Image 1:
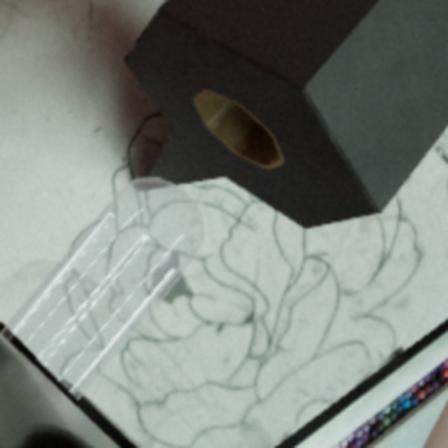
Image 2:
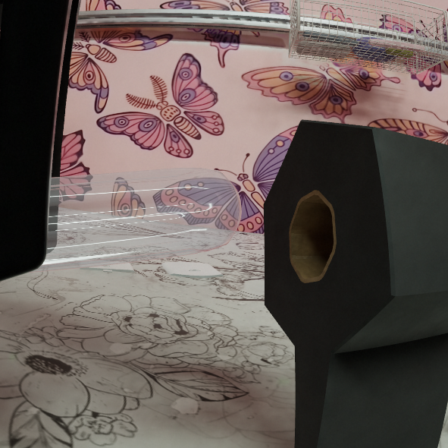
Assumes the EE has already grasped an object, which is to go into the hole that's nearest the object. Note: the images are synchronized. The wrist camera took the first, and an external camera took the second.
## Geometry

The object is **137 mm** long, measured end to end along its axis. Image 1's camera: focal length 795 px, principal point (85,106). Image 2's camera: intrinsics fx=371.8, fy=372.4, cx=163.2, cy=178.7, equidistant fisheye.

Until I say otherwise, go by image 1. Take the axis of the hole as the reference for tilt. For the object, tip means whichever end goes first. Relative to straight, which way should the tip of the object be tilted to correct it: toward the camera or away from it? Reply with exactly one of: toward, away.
away
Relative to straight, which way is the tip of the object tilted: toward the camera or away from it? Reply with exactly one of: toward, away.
toward
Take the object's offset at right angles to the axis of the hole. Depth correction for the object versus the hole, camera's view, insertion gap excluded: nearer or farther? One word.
farther
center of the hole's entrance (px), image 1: (237,130)
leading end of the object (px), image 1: (183,191)
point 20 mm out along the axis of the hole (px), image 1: (172,204)
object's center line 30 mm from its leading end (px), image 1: (76,319)
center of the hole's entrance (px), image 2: (310,237)
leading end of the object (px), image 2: (235,205)
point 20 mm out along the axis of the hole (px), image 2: (230,232)
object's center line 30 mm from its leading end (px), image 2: (98,220)
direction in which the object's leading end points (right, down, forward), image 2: [0.97, -0.08, 0.24]
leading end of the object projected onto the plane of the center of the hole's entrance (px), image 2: (307,211)
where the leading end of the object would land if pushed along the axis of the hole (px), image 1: (245,120)
